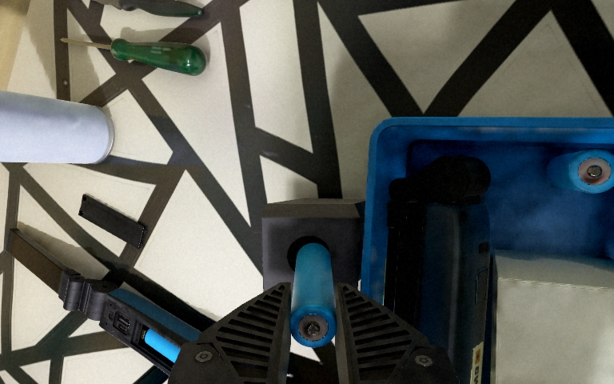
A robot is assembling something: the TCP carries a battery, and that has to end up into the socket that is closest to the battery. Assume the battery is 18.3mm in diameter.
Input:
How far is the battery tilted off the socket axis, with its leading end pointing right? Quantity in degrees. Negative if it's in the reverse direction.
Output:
+1.0
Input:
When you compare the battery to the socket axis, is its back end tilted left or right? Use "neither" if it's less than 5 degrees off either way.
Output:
neither
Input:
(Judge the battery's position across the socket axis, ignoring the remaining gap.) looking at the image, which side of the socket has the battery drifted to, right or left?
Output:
right
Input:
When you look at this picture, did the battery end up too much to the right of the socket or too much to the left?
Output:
right
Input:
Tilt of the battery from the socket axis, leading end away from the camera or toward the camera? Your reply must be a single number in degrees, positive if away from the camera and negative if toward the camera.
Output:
-0.2
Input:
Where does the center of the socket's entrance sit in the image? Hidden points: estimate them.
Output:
(308, 256)
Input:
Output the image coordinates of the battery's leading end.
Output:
(313, 258)
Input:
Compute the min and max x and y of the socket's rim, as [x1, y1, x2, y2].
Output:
[287, 235, 330, 276]
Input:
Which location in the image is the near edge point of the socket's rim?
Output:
(308, 235)
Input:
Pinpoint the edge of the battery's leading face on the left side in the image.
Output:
(296, 258)
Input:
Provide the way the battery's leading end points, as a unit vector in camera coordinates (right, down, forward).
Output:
[0.02, -0.24, 0.97]
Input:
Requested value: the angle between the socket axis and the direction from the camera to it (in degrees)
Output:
22.4 degrees
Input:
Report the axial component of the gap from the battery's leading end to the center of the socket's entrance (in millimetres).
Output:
1 mm
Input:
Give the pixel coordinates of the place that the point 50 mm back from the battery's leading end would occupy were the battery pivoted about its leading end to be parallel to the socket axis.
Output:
(315, 304)
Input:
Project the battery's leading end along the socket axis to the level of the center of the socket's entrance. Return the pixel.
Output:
(313, 257)
